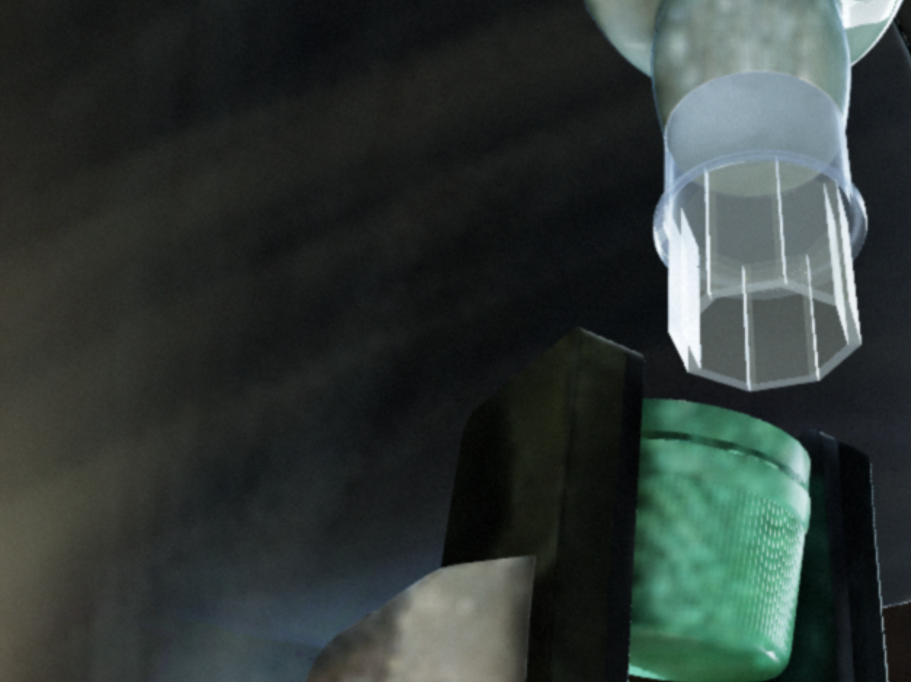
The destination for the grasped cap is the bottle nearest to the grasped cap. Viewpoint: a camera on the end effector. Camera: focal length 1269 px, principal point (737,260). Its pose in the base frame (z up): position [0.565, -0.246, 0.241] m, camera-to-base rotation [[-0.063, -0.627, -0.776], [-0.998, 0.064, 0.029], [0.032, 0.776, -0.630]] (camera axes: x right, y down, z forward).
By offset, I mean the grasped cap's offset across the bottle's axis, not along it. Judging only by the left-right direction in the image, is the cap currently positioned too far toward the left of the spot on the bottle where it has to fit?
Yes
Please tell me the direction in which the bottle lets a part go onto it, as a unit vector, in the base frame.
[0.00, 0.00, -1.00]
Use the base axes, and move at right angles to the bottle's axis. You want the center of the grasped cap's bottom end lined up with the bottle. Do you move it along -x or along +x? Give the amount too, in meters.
+x, 0.0021 m
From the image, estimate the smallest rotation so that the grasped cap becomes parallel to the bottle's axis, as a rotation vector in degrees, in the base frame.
[10, 9, 0]
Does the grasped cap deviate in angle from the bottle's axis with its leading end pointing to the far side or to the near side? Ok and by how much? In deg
near side, 9.7°
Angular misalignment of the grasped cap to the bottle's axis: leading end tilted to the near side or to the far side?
near side
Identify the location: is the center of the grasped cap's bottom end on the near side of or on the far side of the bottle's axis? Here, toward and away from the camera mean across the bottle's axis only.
far side
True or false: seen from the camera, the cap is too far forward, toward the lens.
False
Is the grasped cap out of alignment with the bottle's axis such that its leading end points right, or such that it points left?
right
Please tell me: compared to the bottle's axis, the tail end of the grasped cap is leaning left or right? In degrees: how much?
left, 9.5°
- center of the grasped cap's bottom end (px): (689,447)
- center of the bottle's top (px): (766,338)
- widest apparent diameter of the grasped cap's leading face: 244 px
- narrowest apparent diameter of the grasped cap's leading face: 86 px
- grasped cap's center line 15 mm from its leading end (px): (665,592)
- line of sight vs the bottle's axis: 54.5°
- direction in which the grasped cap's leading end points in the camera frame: [0.13, -0.86, 0.48]
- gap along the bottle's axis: 0.0116 m
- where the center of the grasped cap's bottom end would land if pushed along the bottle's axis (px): (688,354)
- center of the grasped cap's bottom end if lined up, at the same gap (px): (771,431)
